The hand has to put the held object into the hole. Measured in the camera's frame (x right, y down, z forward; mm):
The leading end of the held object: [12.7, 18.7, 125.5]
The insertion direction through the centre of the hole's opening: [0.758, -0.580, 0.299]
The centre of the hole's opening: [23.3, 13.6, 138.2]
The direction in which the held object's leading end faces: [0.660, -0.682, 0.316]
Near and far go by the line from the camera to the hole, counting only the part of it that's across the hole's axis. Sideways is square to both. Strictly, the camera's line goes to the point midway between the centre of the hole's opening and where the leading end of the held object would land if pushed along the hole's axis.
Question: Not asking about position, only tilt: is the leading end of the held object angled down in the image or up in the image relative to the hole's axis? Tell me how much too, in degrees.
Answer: Up, 8.1°

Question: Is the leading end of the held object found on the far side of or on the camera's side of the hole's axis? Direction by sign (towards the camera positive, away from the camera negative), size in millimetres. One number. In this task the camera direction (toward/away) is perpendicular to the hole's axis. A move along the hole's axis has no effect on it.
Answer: 9.0

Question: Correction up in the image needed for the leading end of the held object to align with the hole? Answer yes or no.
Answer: No
